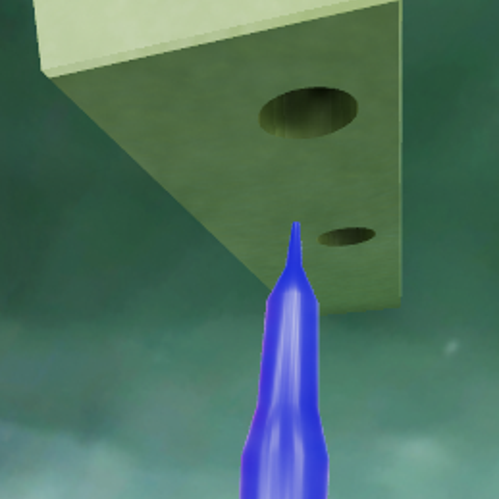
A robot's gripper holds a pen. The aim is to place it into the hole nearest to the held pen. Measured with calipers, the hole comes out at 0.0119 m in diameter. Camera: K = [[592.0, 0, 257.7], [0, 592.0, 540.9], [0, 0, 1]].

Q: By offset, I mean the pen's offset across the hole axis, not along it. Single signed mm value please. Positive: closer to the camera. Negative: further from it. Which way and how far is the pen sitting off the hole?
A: 4.9

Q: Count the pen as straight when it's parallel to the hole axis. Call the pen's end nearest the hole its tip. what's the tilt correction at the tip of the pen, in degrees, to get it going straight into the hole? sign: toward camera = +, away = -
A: +9°

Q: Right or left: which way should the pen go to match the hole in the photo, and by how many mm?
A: Right, 1.9 mm

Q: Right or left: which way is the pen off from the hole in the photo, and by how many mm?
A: Left, 1.9 mm

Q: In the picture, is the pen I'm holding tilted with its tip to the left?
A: No

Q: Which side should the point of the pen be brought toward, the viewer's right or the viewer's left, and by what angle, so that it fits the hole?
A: The viewer's left, 5°

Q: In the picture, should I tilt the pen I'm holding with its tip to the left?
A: Yes
